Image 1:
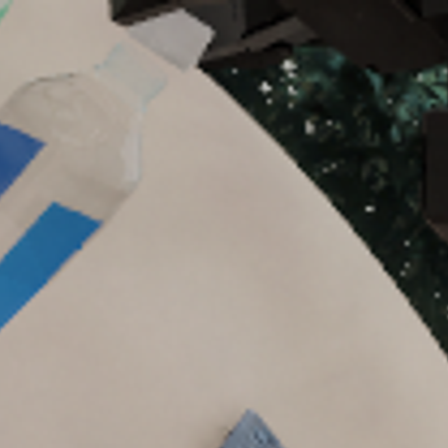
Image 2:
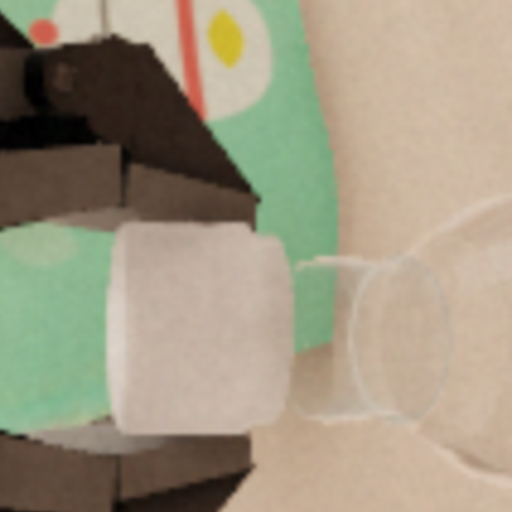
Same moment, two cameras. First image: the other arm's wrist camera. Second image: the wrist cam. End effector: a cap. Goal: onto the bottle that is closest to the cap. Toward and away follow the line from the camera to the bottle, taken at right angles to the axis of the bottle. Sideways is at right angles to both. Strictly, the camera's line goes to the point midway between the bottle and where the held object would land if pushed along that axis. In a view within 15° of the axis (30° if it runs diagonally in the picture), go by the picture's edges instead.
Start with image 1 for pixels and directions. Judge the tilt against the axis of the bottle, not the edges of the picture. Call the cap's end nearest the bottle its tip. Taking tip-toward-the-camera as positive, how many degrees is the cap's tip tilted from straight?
11 degrees
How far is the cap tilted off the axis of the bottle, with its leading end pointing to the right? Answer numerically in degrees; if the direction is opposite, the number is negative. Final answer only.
+9
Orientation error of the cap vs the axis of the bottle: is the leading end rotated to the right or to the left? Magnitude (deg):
right, 9°
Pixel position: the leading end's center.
[156, 52]
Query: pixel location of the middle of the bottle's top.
[141, 64]
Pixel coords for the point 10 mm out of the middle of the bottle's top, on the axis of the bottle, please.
[154, 49]
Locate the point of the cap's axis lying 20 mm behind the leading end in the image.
[176, 17]
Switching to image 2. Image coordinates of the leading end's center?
[269, 329]
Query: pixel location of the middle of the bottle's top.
[316, 339]
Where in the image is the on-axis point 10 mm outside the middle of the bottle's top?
[262, 339]
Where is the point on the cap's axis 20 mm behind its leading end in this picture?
[144, 327]
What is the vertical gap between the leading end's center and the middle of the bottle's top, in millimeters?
8.8 mm
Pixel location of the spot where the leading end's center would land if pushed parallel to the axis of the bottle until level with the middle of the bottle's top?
[317, 329]
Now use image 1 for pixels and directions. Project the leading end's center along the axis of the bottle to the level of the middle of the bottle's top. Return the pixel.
[144, 66]
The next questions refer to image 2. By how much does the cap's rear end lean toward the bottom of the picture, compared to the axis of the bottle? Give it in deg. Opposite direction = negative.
-1
